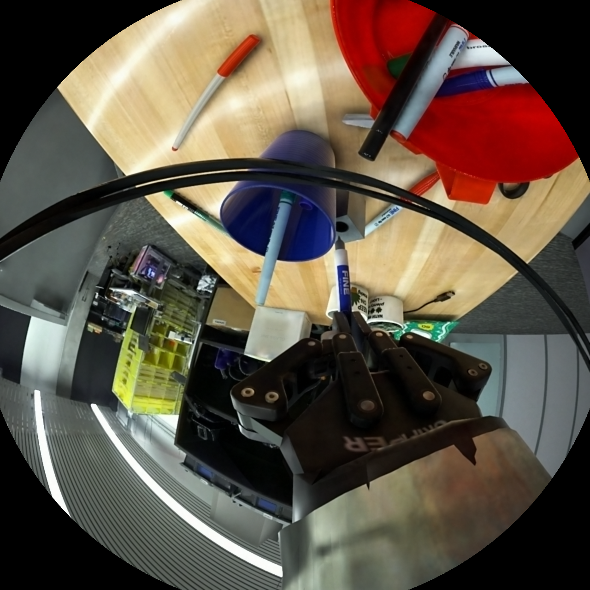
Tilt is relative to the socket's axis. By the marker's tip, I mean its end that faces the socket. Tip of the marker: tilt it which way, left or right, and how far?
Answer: 12° to the right
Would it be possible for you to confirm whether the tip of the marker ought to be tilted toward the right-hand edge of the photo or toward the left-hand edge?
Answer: It ought to be tilted toward the right-hand edge.
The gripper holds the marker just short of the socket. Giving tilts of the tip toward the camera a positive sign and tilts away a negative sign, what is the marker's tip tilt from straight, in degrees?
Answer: +11°
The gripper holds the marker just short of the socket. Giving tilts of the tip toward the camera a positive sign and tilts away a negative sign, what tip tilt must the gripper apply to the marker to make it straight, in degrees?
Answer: -11°
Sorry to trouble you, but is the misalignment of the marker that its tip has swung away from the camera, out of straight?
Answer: No
